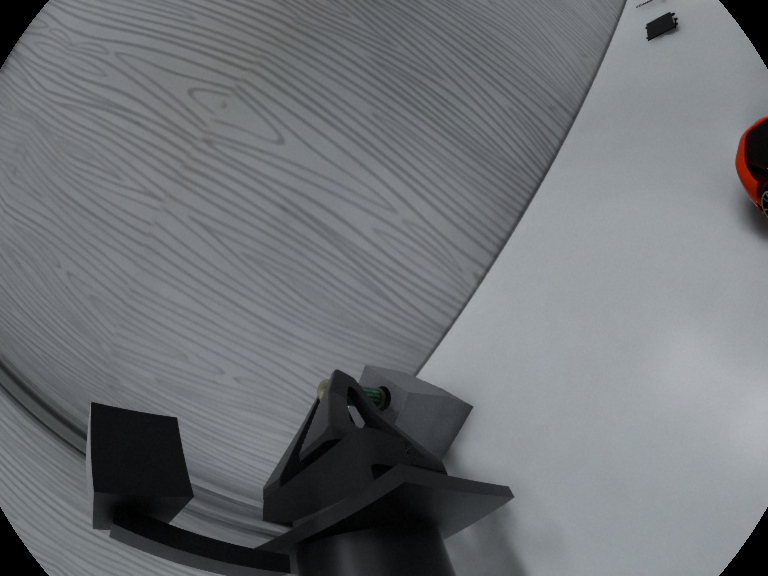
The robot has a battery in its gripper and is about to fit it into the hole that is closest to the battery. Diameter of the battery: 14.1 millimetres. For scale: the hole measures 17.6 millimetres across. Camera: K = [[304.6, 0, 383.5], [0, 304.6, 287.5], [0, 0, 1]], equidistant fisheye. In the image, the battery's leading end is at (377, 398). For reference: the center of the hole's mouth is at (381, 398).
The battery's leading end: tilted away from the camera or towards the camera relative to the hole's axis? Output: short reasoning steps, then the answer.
If it were straight, the battery would be seen about 47° from end-on
It's seen about 37° from end-on
Its back end leans 47 - 37 = 10° towards the camera, so its leading end points away from the camera
=> away
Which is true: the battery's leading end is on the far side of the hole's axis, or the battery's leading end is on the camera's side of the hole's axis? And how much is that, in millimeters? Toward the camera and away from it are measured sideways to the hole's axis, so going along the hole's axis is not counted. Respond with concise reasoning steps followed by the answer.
Leading end at (377, 398), hole at (381, 398)
Gap along the axis ≈ 3.7 mm
Pushed straight in, it lands at (381, 398)
Its miss has a component of 0.2 px towards the camera
Scale that way ≈ 1.01 px/mm
Offset = 0.2 / 1.01 = 0.2 mm
=> camera's side, 0.2 mm
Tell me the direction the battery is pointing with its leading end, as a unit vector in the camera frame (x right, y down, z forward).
[0.59, 0.35, 0.73]
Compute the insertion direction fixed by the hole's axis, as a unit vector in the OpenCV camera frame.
[0.71, 0.32, 0.63]
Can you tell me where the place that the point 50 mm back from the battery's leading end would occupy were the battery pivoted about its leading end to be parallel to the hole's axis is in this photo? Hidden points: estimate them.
(315, 390)
